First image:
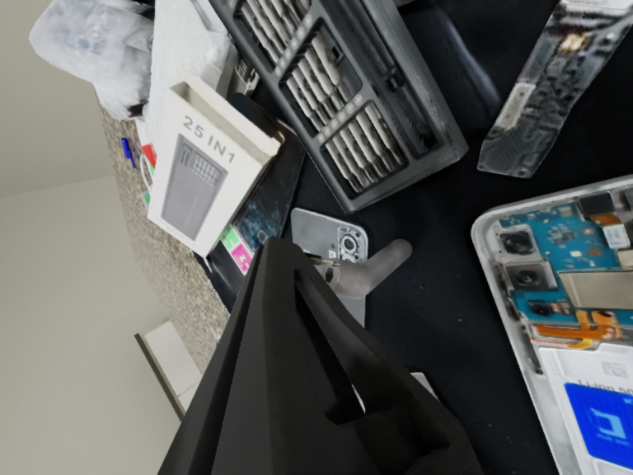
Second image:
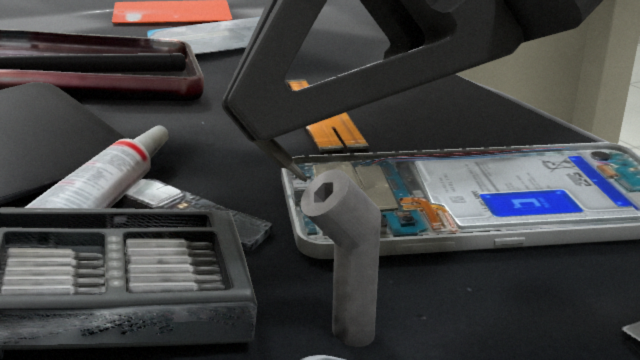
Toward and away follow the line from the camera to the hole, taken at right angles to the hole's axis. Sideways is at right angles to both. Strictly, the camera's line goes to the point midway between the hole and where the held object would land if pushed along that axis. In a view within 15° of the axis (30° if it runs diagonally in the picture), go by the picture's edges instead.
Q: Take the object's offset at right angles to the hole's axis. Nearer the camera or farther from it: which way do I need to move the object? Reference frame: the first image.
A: Farther from it.

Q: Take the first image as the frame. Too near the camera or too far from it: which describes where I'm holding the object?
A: Too near the camera.

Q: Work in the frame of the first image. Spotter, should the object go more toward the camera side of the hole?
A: No

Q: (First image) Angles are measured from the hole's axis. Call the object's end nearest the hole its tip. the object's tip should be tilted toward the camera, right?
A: no

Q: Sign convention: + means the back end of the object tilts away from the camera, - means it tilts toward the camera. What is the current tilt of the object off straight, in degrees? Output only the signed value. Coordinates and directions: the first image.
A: +4

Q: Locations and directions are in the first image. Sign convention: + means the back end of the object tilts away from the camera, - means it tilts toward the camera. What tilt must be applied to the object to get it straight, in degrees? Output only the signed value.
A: -4

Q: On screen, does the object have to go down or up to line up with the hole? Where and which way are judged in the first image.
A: Down

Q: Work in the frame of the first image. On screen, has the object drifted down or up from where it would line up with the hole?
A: Up

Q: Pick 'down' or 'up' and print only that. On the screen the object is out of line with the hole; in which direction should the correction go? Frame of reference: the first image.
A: down
